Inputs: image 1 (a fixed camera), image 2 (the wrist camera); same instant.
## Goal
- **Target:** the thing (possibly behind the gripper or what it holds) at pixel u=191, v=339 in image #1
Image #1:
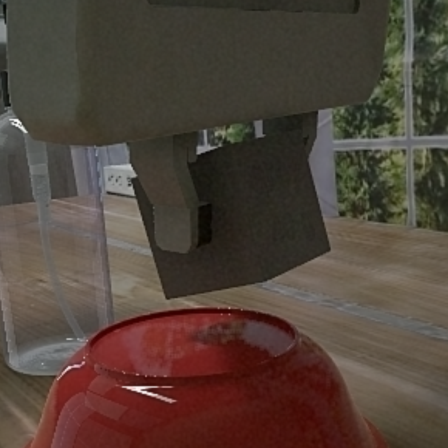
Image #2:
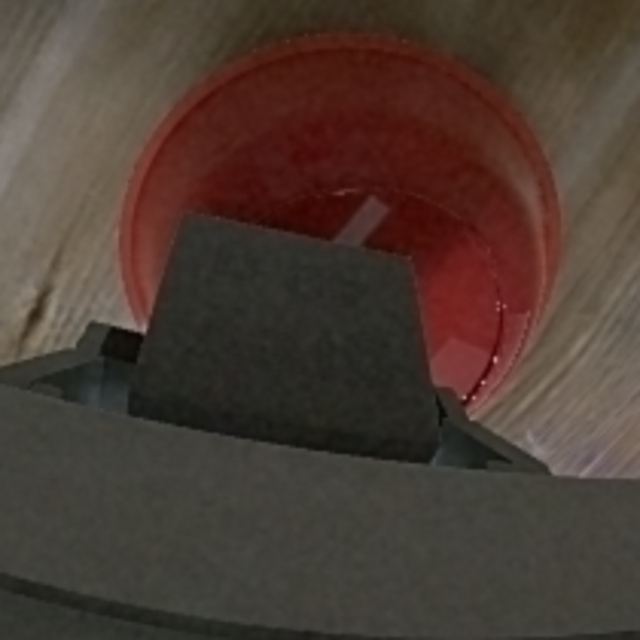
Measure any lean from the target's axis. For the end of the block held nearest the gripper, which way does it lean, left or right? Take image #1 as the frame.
left

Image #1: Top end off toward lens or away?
away

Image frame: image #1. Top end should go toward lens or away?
toward

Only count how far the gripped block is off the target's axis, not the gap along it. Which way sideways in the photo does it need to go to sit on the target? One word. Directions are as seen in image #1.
left

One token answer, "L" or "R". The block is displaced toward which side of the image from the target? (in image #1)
R

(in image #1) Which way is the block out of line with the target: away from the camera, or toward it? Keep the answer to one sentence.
It is out of line away from the camera.
